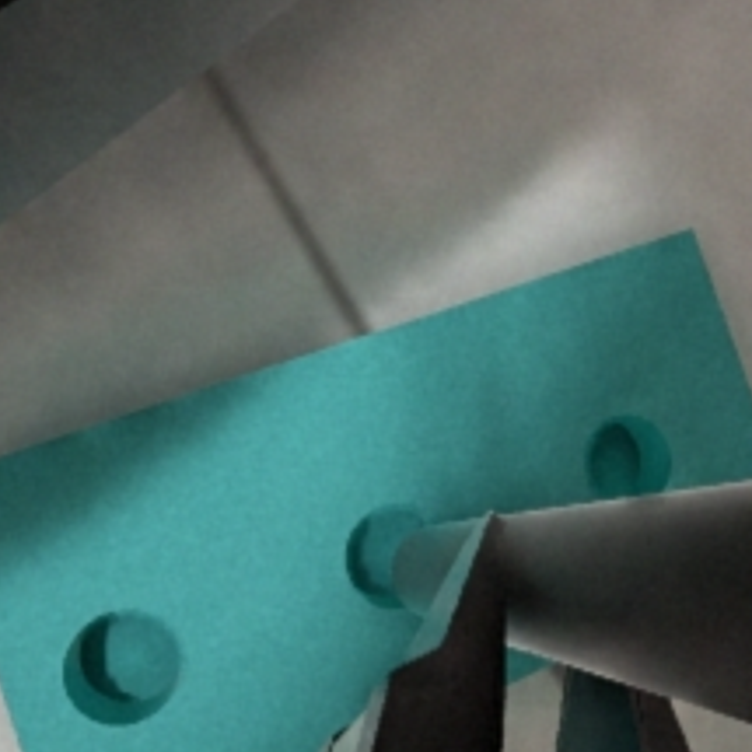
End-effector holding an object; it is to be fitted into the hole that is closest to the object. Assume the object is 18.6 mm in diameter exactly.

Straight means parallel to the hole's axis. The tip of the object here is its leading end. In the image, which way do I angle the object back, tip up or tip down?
Tip up
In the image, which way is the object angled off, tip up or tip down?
Tip down
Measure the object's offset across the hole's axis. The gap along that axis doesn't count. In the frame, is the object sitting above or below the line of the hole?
Below
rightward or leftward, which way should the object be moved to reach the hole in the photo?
leftward
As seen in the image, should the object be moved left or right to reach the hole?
Left
